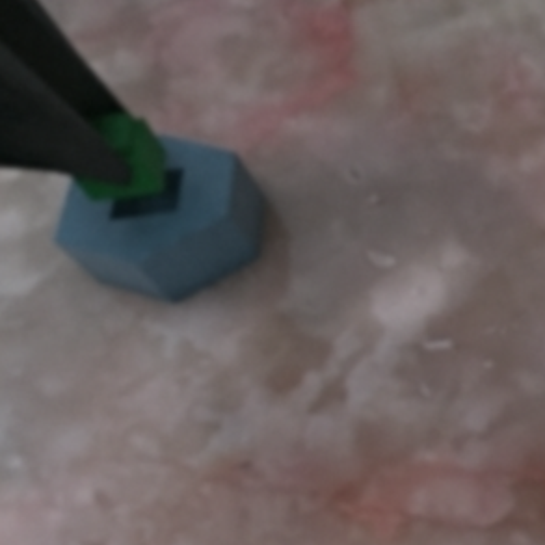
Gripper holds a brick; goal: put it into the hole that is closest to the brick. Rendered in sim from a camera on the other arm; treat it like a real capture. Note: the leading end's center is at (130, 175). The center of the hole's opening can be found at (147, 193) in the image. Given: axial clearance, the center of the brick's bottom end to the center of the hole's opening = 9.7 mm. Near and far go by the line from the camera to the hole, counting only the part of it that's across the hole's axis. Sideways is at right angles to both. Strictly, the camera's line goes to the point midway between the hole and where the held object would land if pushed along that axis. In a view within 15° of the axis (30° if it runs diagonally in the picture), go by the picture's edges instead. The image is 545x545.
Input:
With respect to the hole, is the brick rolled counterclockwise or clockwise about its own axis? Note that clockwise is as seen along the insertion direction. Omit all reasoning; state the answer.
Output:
Counterclockwise

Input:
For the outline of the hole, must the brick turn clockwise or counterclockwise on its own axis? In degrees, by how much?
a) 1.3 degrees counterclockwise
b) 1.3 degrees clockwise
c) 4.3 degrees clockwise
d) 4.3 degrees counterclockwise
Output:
c

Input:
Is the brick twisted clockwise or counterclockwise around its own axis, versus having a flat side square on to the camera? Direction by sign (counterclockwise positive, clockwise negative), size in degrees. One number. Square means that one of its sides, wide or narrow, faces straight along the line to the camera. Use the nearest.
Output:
-26.1

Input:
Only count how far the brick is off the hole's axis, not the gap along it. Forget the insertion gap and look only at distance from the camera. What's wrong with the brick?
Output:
Too far from the camera.

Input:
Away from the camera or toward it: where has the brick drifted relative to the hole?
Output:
Away from it

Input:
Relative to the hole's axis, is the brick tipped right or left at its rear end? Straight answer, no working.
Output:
Right
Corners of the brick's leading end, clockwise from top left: (98, 158), (166, 149), (163, 191), (91, 202)
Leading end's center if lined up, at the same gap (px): (134, 178)
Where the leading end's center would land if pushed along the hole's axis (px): (143, 190)
